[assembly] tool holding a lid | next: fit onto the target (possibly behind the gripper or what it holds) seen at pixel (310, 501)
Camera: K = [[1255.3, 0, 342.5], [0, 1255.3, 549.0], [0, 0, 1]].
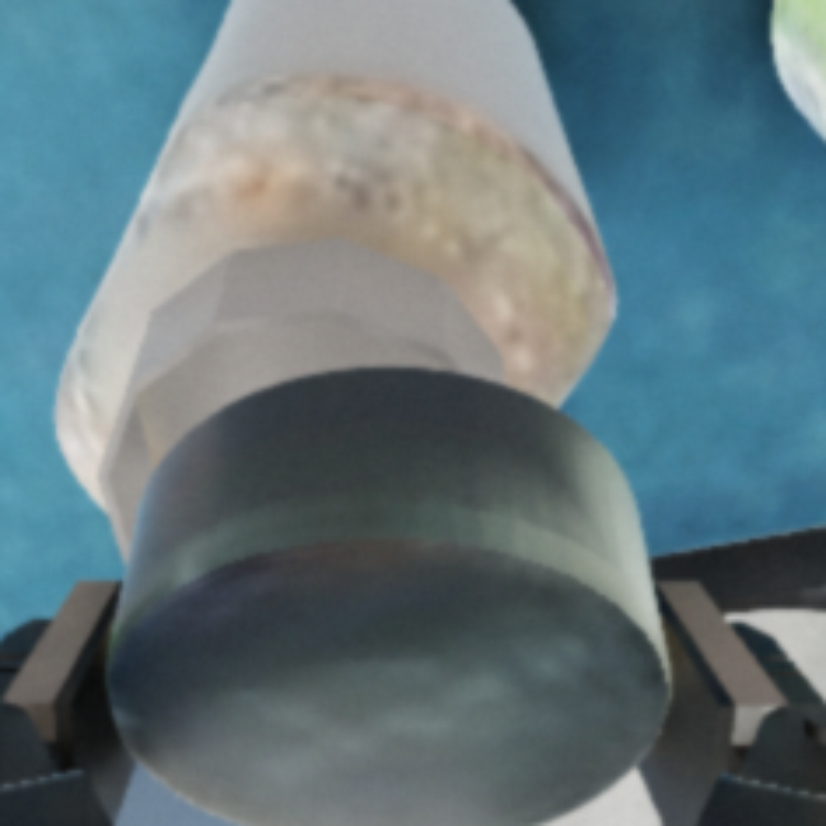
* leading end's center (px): (386, 555)
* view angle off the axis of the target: 35°
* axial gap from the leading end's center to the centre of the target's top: 11.8 mm
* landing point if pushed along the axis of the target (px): (387, 499)
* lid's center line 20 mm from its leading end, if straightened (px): (385, 666)
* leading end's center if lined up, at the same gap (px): (304, 557)
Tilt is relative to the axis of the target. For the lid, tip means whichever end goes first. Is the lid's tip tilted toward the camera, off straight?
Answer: Yes.
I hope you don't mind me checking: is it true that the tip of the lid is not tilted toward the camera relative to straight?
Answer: No
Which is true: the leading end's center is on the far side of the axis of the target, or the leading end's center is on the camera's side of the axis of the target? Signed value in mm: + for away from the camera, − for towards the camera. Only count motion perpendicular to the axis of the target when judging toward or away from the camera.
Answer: -1.0
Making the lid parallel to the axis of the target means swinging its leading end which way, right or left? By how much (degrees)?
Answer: right, 1°
